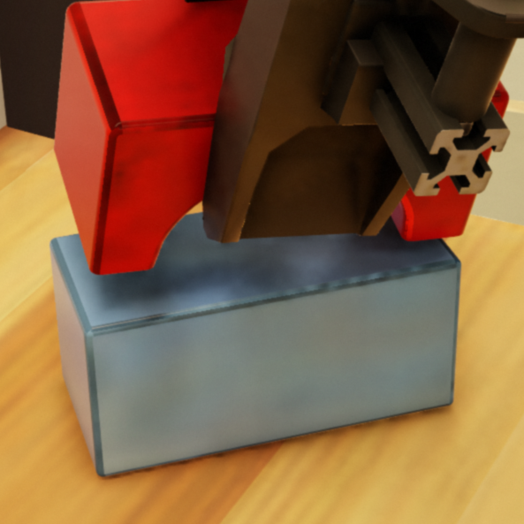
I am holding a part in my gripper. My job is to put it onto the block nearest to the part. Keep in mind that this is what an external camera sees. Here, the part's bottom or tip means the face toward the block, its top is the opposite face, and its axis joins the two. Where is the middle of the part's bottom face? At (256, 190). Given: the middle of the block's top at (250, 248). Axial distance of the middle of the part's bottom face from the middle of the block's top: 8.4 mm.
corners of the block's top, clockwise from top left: (46, 235), (395, 174), (466, 260), (83, 333)
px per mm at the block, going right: 6.3
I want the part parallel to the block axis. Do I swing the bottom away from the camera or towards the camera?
towards
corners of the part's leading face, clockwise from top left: (51, 145), (401, 115), (466, 236), (91, 277)
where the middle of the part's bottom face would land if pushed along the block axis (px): (257, 236)
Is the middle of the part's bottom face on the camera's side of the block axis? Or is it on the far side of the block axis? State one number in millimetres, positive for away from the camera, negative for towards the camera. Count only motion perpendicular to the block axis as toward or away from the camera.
4
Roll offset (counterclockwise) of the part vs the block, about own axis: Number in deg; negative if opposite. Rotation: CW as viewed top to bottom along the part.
0
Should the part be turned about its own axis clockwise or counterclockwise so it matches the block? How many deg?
0 deg
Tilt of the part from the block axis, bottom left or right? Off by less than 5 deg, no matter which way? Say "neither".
left
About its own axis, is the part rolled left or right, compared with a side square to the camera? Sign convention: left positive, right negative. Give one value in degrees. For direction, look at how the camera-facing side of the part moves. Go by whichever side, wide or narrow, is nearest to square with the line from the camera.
-25
